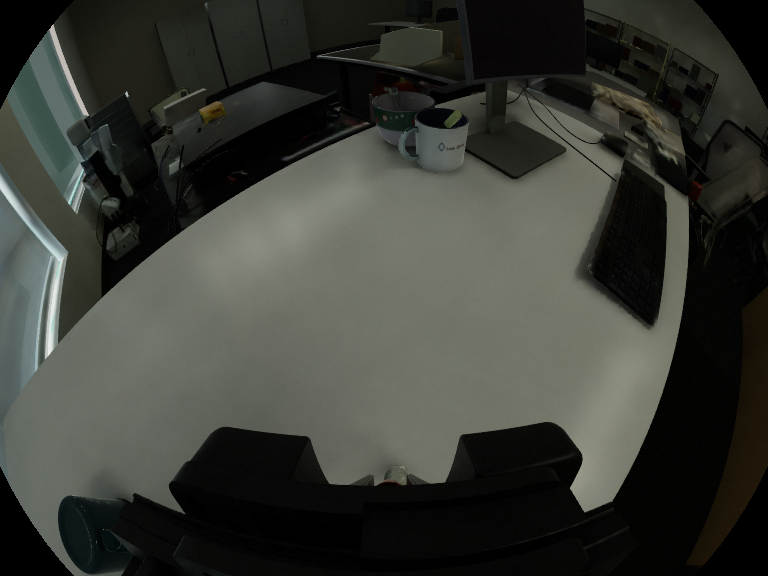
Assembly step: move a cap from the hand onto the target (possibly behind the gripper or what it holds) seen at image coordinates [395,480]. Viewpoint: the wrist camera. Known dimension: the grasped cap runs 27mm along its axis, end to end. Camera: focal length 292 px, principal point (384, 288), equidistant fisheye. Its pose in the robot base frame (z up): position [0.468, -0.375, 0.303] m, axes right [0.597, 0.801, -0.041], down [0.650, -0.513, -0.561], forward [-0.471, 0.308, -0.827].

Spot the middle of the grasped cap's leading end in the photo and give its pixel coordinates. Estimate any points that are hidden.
(390, 491)

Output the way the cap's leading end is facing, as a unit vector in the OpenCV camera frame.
[0.08, 0.46, 0.88]

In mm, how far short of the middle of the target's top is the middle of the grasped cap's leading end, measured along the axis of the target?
Unclear when looking along the axis: probably 6 to 27 mm. A side view would settle it.

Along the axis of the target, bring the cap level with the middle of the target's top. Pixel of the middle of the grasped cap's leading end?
(391, 487)

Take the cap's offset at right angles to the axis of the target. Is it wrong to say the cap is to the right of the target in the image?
Yes

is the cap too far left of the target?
yes

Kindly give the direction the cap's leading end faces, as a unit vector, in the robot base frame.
[-0.07, 0.10, -0.99]

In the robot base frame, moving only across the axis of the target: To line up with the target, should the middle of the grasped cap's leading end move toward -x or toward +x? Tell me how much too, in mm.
2 mm -x

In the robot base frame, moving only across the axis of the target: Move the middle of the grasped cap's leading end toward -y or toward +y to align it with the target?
+y

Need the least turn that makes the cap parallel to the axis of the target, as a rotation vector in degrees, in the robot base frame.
[-6, -4, 0]

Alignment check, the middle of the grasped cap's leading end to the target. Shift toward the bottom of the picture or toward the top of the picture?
Up

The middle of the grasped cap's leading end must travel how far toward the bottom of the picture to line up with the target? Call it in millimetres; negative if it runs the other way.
-5

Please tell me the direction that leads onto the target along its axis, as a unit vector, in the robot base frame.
[0.00, 0.00, -1.00]
